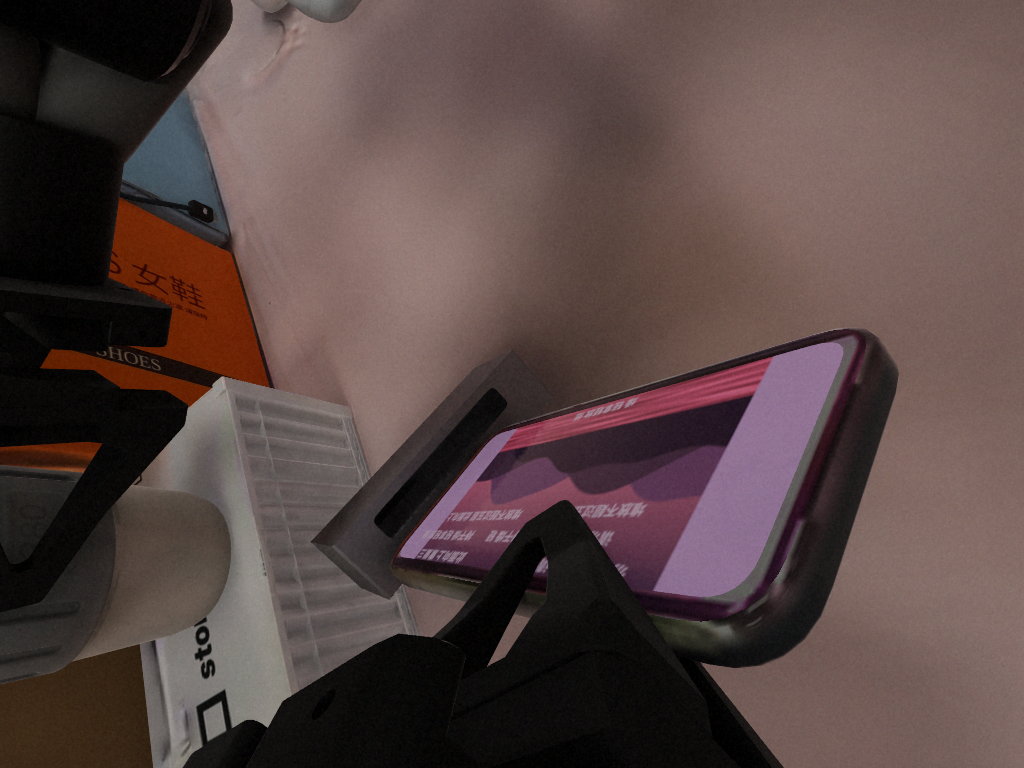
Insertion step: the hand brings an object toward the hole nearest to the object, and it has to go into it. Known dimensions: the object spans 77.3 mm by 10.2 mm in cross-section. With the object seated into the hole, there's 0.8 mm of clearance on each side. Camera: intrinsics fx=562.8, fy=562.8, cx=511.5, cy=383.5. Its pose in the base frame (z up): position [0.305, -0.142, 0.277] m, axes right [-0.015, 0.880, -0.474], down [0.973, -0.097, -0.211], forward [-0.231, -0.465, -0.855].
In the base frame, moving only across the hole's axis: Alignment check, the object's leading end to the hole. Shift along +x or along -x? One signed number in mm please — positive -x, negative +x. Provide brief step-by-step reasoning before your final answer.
Move down in the image ≈ -17.9 mm, along [0.99, 0.09, -0.14]
Move farther from the camera ≈ 0.6 mm, along [-0.16, 0.52, -0.84]
x: -17.9 × 0.99 + 0.6 × -0.16 = -17.8 mm
So: +17.8
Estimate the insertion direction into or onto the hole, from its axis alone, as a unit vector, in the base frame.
[0.00, -0.85, -0.53]
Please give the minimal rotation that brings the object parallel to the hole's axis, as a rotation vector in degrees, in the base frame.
[1, 1, -1]
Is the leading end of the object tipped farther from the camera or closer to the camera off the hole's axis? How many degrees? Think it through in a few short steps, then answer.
If it were straight, the object would be seen about 23° from end-on
It's seen about 24° from end-on
Its back end leans 24 - 23 = 1° farther from the camera, so its leading end points closer to the camera
So: Closer, 1°
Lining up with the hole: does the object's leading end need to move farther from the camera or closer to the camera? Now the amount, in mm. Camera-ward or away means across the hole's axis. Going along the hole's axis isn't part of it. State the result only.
Farther, 0.6 mm
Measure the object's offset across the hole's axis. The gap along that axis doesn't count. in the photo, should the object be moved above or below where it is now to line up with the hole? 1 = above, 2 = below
1
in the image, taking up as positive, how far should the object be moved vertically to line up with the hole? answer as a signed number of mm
+17.9 mm
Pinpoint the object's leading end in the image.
(450, 500)
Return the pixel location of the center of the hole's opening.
(446, 457)
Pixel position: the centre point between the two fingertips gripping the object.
(564, 531)
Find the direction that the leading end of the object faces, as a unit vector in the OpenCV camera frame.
[-0.51, 0.21, 0.84]
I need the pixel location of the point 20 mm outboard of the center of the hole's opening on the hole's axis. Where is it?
(466, 453)
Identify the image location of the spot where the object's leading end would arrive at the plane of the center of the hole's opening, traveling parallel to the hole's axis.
(449, 500)
